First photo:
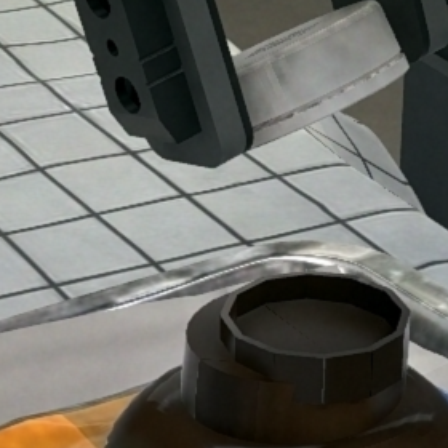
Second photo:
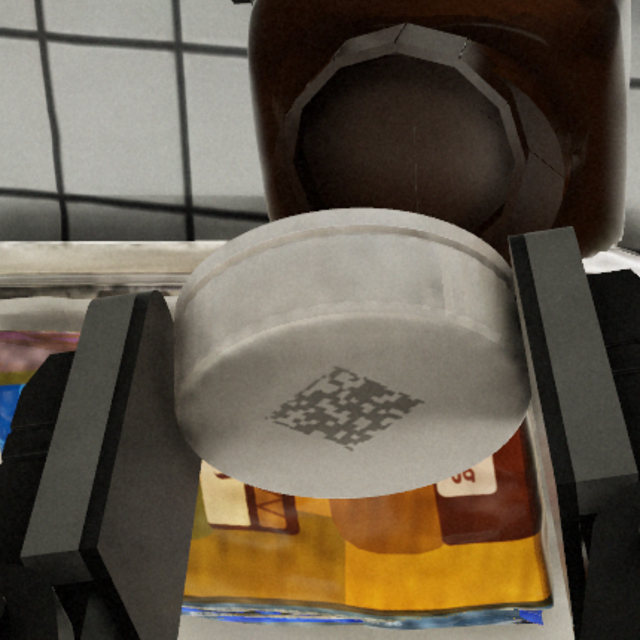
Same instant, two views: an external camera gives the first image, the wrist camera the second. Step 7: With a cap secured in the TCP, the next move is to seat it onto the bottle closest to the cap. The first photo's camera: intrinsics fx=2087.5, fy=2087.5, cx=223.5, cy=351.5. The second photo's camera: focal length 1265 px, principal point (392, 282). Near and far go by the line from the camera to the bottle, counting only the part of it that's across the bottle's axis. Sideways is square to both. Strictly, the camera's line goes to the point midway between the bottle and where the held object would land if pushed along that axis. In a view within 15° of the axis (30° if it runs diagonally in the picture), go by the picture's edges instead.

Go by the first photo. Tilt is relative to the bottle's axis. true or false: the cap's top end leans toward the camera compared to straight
false

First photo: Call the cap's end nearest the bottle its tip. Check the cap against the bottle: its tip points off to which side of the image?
Right

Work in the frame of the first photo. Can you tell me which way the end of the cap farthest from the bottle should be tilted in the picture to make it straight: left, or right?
Right

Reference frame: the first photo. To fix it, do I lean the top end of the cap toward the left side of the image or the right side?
Right side

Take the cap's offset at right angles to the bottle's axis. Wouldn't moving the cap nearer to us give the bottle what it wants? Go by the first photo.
Yes

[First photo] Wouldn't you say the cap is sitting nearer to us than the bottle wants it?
No

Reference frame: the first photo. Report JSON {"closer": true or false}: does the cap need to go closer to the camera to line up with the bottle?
{"closer": true}

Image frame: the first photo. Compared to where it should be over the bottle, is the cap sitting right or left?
left
